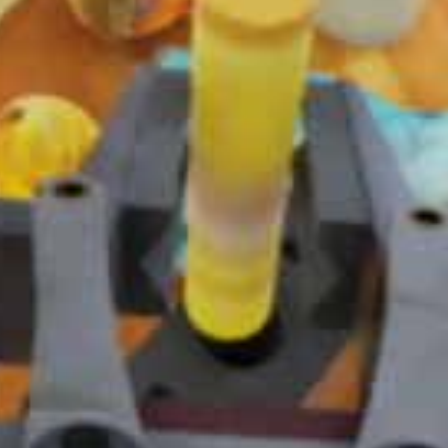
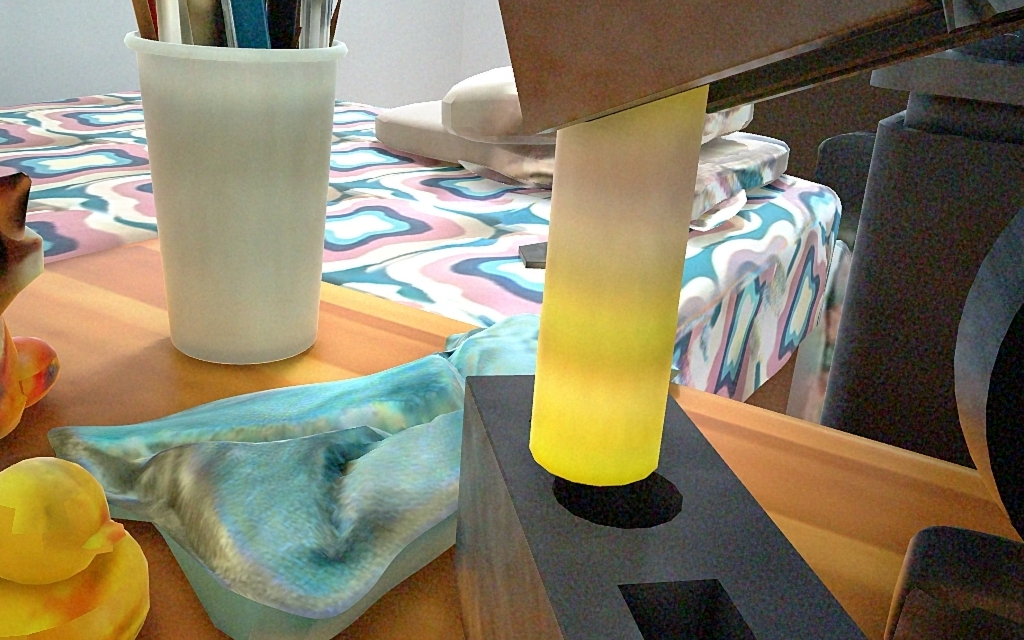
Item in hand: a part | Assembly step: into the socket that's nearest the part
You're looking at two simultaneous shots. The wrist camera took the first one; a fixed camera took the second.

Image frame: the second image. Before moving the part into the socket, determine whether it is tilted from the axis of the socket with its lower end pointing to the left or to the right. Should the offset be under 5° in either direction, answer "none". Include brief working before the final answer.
Lower end at [593, 453]
50 mm back along its center line: [626, 165]
If it were straight, that would be at [626, 163]
The difference has a component of 0.2 px to the left
At about 6.57 px/mm, that's 0.2 / 6.57 = 0.0 mm
Its tail end leans asin(0.0 / 50) = 0° that way
Answer: none
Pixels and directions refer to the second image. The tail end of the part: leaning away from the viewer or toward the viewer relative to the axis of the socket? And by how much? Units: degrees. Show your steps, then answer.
If it were straight, the part would be seen about 63° from end-on
It's seen about 61° from end-on
Its tail end leans 63 - 61 = 2° toward the viewer, so its lower end points away from the viewer
Answer: 2° toward
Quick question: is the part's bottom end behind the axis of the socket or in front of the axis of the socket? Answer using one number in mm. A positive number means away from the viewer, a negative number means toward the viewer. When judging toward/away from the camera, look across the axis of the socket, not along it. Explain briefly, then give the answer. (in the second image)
The second image: lower end at [593, 453], socket at [617, 493]
The first image: lower end at [228, 304], socket at [241, 331]
Let g be the gap along the axis, d the offset away from the second image's camera, and s the offset to the right in the second image
s ≈ -4.8 mm
In the second image it looks 6.1 mm out along the axis: 0.87 g + 0.49 d + 0.01 s = 6.1
In the first image it looks -4.4 mm across the axis (right is positive): 0.73 d + 0.68 s = -4.4
Solving: g = 7.9 mm, d = -1.6 mm
Answer: -1.6
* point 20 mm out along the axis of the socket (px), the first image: [247, 288]
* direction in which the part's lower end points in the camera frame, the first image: [-0.10, 0.66, 0.74]
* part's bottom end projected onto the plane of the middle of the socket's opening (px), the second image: [589, 493]
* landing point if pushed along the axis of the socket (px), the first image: [226, 321]
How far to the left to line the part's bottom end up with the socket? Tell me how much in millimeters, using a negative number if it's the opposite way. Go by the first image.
-4.3
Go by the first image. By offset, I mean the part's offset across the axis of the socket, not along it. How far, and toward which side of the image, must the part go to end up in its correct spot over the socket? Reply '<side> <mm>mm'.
right 4.3mm
